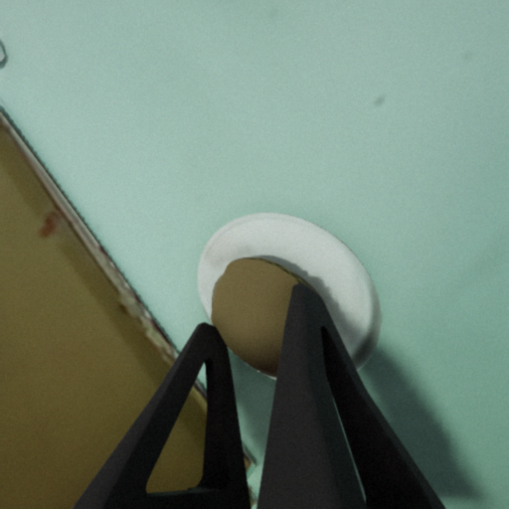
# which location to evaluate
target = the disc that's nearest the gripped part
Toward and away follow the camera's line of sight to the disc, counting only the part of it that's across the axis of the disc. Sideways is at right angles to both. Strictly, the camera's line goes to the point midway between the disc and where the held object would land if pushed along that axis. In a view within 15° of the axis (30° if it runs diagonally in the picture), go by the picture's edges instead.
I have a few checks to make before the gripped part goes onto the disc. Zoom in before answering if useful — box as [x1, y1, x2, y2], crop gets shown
[140, 190, 420, 470]
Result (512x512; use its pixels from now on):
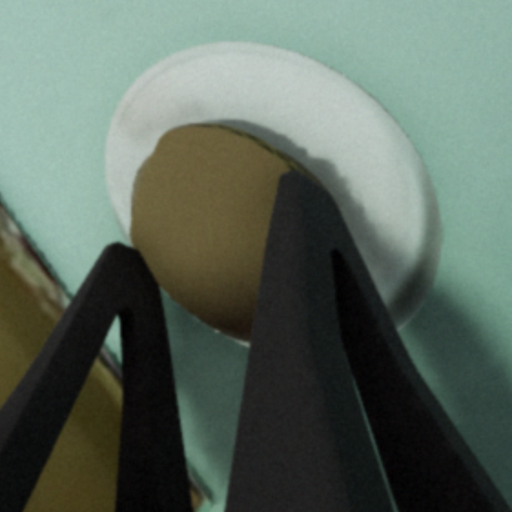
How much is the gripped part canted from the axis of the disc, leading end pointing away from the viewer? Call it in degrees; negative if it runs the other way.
-1.0
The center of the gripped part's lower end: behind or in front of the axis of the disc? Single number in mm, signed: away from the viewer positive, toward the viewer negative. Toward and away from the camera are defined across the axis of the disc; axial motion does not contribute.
-3.4
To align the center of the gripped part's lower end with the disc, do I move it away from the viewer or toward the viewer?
away
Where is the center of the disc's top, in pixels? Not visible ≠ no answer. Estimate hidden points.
[228, 244]
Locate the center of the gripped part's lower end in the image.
[222, 230]
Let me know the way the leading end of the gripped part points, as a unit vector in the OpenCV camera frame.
[0.47, -0.34, 0.81]
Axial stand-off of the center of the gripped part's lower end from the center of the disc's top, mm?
1.5 mm
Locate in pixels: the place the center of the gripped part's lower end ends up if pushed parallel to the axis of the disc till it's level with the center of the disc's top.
[225, 227]
